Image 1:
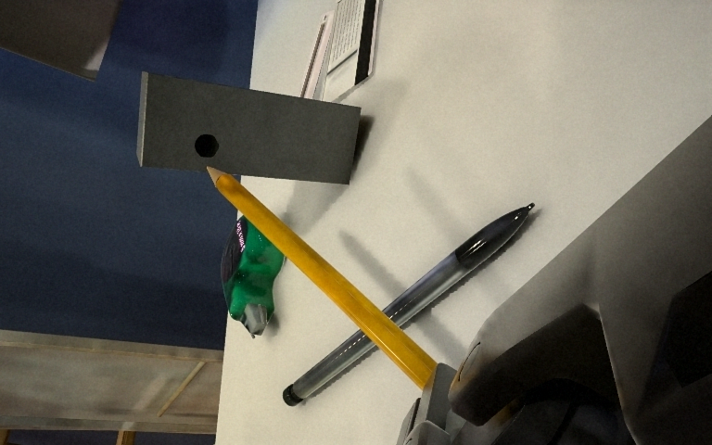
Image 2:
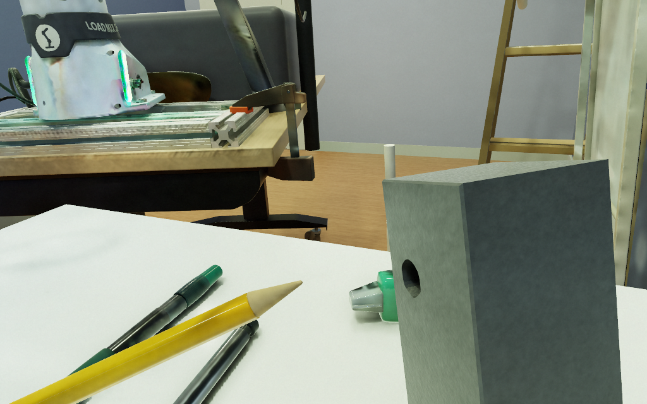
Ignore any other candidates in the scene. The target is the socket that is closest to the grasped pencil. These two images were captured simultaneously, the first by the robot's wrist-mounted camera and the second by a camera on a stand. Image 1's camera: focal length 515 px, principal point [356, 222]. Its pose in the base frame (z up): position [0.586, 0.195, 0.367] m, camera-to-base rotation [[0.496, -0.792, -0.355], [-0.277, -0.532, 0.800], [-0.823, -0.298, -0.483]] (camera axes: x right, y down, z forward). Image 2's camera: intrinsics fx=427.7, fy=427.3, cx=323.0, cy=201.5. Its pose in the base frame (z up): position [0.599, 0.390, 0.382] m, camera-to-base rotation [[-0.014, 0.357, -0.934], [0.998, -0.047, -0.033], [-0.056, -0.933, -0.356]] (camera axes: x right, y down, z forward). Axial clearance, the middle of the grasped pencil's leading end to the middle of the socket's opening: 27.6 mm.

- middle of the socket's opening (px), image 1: [206, 146]
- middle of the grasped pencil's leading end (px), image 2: [302, 281]
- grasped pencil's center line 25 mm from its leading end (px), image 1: [238, 196]
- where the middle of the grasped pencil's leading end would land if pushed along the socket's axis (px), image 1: [196, 156]
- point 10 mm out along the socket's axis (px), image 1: [210, 149]
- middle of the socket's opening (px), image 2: [410, 278]
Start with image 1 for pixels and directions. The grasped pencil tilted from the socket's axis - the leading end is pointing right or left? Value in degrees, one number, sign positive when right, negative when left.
-15.1
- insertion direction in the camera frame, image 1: [-0.42, -0.26, 0.87]
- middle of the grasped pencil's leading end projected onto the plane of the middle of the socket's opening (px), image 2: [400, 260]
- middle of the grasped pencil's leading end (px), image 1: [207, 167]
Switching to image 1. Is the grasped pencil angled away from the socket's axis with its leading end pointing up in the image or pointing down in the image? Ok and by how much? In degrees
16.5° up
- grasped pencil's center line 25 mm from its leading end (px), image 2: [214, 323]
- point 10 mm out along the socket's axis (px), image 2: [375, 286]
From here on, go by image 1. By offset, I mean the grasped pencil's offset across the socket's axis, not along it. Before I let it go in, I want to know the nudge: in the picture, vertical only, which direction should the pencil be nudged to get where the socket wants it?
Up
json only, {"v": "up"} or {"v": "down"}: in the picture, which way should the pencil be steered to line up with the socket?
{"v": "up"}
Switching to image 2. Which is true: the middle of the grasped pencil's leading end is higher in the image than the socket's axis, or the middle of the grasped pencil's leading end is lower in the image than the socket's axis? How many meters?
0.0051 m higher
